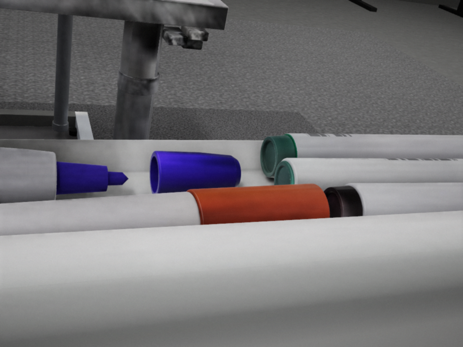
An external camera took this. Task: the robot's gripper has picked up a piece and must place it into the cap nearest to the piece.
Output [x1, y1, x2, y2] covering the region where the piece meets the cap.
[20, 60, 190, 230]
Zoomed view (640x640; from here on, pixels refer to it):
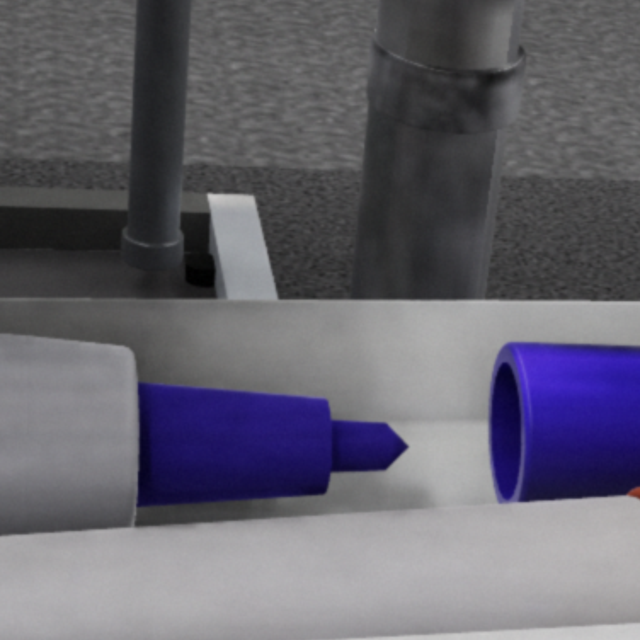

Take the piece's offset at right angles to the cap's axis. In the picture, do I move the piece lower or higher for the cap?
Move it higher in the picture.

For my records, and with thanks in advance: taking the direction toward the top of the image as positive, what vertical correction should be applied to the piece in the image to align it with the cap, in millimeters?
+1 mm

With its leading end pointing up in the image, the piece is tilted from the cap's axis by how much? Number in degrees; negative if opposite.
-2

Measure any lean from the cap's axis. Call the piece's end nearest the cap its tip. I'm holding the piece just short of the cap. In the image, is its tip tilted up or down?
Down

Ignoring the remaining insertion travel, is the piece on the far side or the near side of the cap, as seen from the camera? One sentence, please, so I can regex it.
It is on the near side.

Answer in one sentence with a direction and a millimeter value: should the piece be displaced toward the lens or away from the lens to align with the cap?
It should be displaced 2 mm away from the lens.
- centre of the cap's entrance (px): (505, 431)
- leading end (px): (409, 446)
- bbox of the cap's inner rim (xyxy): [491, 362, 521, 500]
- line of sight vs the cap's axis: 77°
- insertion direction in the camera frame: [0.93, -0.02, 0.35]
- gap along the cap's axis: 9 mm
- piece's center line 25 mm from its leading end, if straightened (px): (91, 453)
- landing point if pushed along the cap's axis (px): (511, 444)
